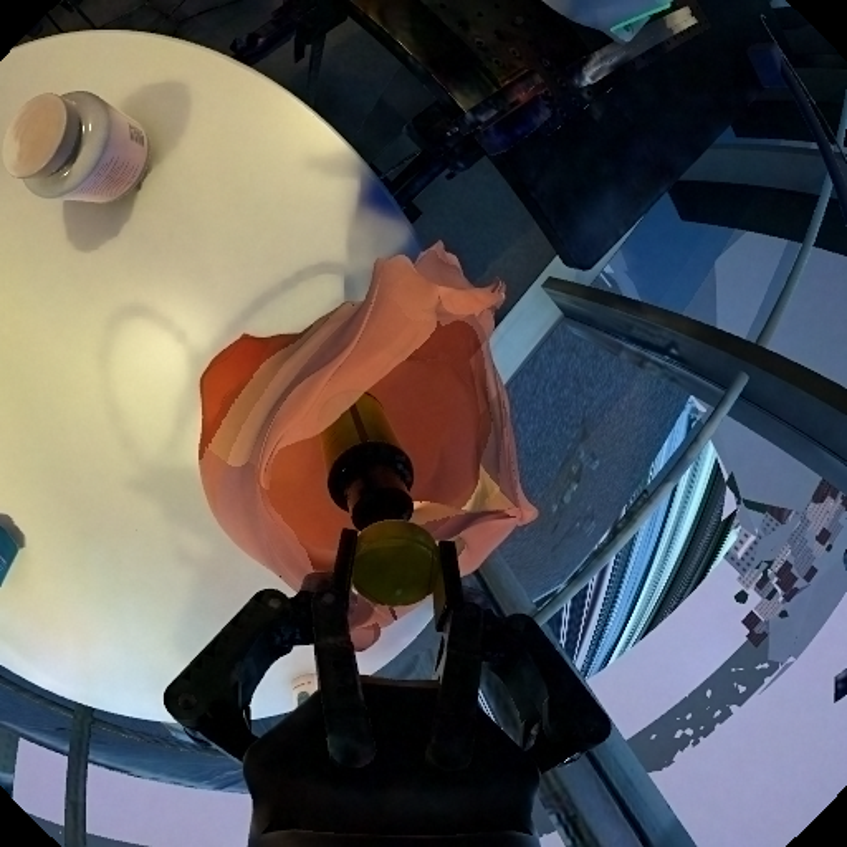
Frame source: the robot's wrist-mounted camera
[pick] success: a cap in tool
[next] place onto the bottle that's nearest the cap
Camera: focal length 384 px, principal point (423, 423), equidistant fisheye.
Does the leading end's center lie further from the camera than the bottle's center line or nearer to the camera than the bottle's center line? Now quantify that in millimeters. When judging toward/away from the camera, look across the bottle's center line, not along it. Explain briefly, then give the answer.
Leading end at (395, 553), bottle at (383, 512)
Gap along the axis ≈ 24.8 mm
Pushed straight on, it lands at (382, 519)
Its miss has a component of 6.1 px further from the camera
Scale that way ≈ 1.42 px/mm
Offset = 6.1 / 1.42 = 4.3 mm
Answer: Further, 4.3 mm
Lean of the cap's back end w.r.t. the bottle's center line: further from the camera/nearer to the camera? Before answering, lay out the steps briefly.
Leading end at (395, 553)
10 mm back along its center line: (395, 568)
If it were straight, that would be at (400, 569)
The difference has a component of 2.4 px nearer to the camera
At about 1.38 px/mm, that's 2.4 / 1.38 = 1.7 mm
Its back end leans asin(1.7 / 10) = 10° that way, so its leading end points further from the camera
Answer: Nearer
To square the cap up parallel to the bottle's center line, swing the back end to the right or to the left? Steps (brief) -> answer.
Leading end at (395, 553)
10 mm back along its center line: (395, 568)
If it were straight, that would be at (400, 569)
The difference has a component of 4.9 px to the left
At about 2.23 px/mm, that's 4.9 / 2.23 = 2.2 mm
Its back end leans asin(2.2 / 10) = 13° that way, so its leading end points to the right
Answer: Right
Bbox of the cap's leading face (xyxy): [352, 519, 437, 583]
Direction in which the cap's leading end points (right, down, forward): [-0.06, -0.36, 0.93]
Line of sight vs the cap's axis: 41°
